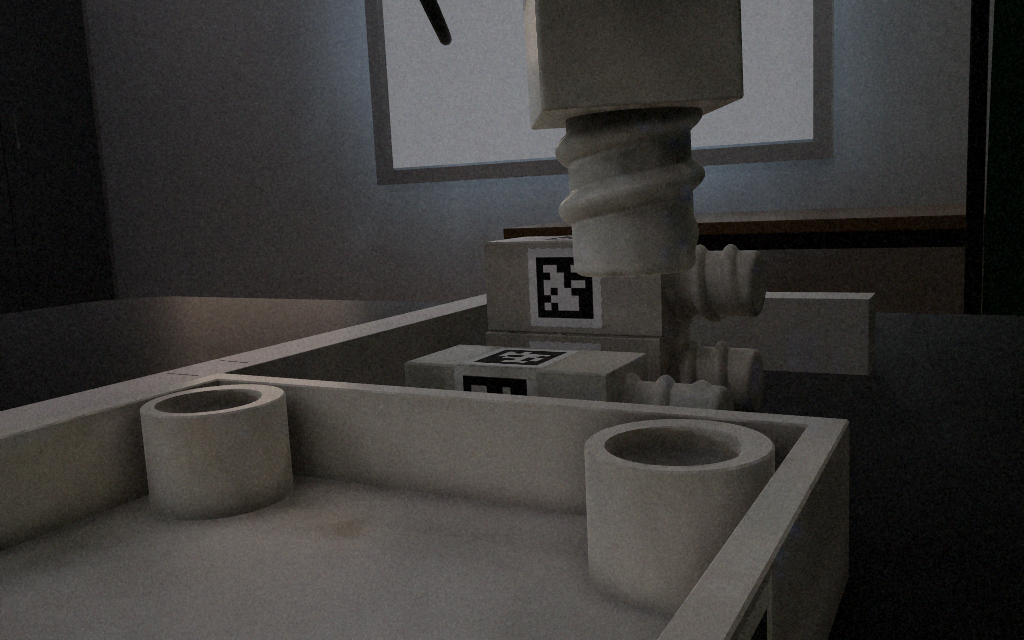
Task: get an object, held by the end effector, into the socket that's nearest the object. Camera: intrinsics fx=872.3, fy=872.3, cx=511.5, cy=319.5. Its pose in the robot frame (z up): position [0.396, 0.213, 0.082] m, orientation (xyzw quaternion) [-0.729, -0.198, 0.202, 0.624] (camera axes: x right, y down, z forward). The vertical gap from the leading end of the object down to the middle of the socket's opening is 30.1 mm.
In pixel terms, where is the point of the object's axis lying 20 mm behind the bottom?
x=628, y=150
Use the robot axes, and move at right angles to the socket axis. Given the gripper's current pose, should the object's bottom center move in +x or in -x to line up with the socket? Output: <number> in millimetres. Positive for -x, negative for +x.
-5
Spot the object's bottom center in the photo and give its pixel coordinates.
x=634, y=272
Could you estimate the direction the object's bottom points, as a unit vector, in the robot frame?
[0.02, 0.00, -1.00]
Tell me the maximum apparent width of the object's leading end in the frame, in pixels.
121
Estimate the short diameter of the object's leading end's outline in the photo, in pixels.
9
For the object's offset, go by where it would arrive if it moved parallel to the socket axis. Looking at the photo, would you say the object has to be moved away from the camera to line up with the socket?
Yes
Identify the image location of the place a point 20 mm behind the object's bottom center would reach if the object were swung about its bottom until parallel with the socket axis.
x=631, y=150
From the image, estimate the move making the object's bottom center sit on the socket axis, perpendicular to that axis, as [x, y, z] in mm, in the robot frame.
[4.6, 3.8, 0.0]
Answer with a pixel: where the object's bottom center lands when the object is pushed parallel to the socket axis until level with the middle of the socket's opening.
x=639, y=446
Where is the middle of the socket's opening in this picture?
x=673, y=444
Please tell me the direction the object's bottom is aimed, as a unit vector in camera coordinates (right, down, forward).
[0.07, 0.99, 0.12]
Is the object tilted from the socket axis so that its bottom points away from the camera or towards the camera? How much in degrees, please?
1° towards
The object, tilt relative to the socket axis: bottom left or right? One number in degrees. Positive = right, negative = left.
1
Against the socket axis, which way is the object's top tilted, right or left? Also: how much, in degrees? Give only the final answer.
1° left
